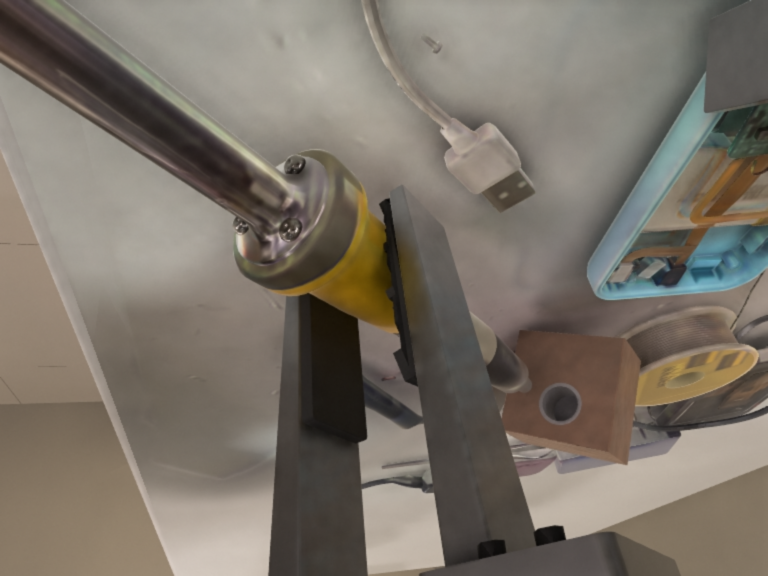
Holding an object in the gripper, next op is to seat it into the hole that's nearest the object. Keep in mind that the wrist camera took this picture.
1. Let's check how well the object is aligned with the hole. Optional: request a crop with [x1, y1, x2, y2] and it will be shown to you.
[480, 320, 640, 480]
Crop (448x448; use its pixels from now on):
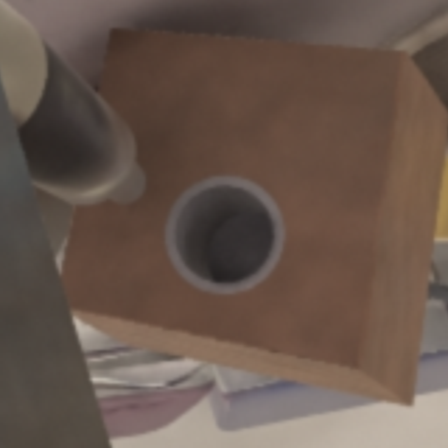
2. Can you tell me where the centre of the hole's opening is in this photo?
(223, 234)
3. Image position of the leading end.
(124, 182)
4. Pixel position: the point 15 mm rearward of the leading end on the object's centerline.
(81, 151)
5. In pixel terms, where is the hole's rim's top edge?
(215, 186)
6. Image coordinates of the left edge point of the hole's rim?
(175, 242)
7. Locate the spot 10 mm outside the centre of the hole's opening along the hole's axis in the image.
(200, 215)
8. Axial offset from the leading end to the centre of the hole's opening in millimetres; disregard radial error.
17.7 mm
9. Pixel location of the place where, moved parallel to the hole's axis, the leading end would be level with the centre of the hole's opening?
(169, 215)
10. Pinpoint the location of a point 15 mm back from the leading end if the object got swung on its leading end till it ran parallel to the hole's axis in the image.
(82, 150)
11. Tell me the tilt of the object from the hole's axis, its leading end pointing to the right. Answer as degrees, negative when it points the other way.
0.6
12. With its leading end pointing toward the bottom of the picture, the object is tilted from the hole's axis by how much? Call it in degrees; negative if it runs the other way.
-0.1
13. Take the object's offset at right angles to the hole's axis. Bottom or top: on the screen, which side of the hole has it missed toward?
top
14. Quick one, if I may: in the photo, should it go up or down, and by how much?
Down, 4.0 mm
